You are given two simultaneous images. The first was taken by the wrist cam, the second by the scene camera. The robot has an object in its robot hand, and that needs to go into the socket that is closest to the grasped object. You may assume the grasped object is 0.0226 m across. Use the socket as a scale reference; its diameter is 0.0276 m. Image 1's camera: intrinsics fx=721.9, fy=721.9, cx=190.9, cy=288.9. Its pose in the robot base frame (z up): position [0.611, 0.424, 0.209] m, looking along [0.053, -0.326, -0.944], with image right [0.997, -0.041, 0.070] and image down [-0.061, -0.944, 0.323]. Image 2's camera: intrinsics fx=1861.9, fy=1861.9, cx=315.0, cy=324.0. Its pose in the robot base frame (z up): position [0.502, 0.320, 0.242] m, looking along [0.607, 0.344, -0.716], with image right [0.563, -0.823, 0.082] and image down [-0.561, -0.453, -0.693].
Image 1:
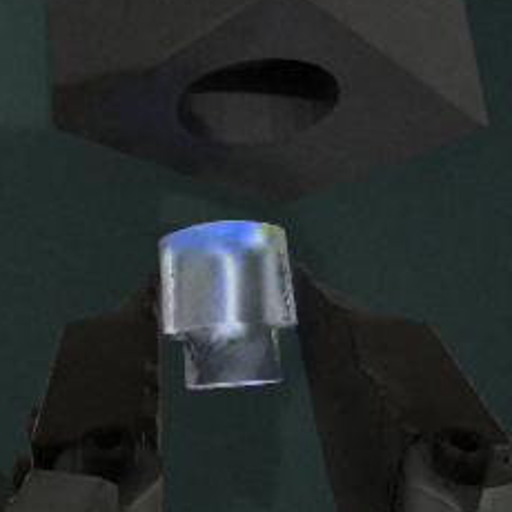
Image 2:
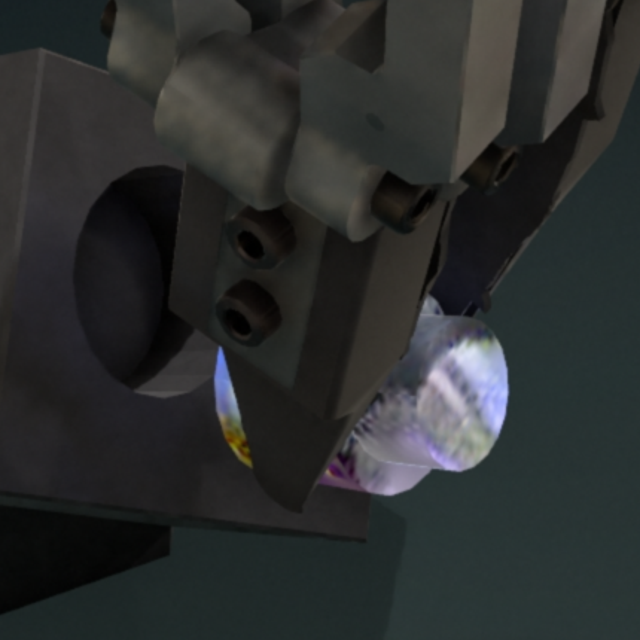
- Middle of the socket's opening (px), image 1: (257, 105)
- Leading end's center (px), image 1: (221, 233)
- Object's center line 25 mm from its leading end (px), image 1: (233, 378)
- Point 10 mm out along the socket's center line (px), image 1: (263, 159)
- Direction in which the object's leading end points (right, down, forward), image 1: [-0.08, -0.98, 0.18]
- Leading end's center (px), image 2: (275, 377)
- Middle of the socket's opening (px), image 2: (163, 281)
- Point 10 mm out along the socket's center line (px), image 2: (221, 278)
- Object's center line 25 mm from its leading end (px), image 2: (455, 393)
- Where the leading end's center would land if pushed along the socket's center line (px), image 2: (159, 376)
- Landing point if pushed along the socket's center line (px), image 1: (212, 132)
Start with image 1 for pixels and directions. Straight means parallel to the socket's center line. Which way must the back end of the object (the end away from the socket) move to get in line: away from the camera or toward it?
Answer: Toward it
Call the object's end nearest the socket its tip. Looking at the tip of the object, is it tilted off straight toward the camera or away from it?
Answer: Toward
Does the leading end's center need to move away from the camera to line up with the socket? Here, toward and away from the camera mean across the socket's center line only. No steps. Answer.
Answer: No
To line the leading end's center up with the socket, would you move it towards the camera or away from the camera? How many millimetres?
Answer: Towards, 7.9 mm
